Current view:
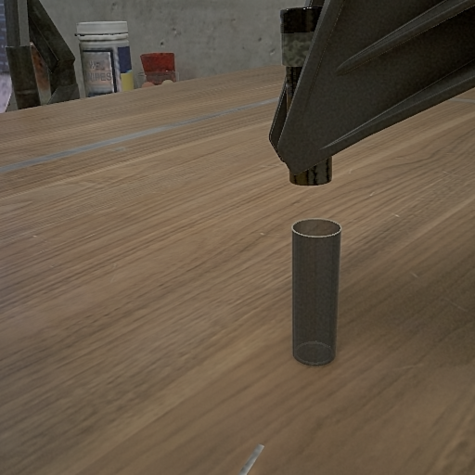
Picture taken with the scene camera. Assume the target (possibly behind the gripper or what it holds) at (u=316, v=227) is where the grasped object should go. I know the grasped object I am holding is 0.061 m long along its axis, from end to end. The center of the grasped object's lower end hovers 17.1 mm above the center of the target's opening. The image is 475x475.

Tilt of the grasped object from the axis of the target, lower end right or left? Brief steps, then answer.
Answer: Lower end at (310, 180)
50 mm back along its center line: (307, 39)
If it were straight, that would be at (312, 40)
The difference has a component of 5.0 px left
At about 2.94 px/mm, that's 5.0 / 2.94 = 1.7 mm
Its top leans asin(1.7 / 50) = 2° that way, so its lower end points right
=> Right

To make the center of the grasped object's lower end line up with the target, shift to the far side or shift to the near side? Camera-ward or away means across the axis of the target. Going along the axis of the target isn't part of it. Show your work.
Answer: Lower end at (310, 180), target at (316, 227)
Gap along the axis ≈ 17.1 mm
Pushed straight in, it lands at (309, 223)
Its miss has a component of 3.2 px to the far side
Scale that way ≈ 0.96 px/mm
Offset = 3.2 / 0.96 = 3.3 mm
=> Near side

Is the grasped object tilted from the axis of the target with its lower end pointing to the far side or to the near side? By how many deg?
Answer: Near side, 3 degrees

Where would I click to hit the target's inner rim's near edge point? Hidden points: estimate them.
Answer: (316, 236)

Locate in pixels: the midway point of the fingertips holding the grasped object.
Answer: (280, 155)

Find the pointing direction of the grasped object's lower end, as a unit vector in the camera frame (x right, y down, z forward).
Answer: [0.06, 0.94, 0.34]

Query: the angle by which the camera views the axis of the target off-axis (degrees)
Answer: 68 degrees

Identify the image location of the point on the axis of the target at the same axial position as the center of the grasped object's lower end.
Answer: (317, 183)
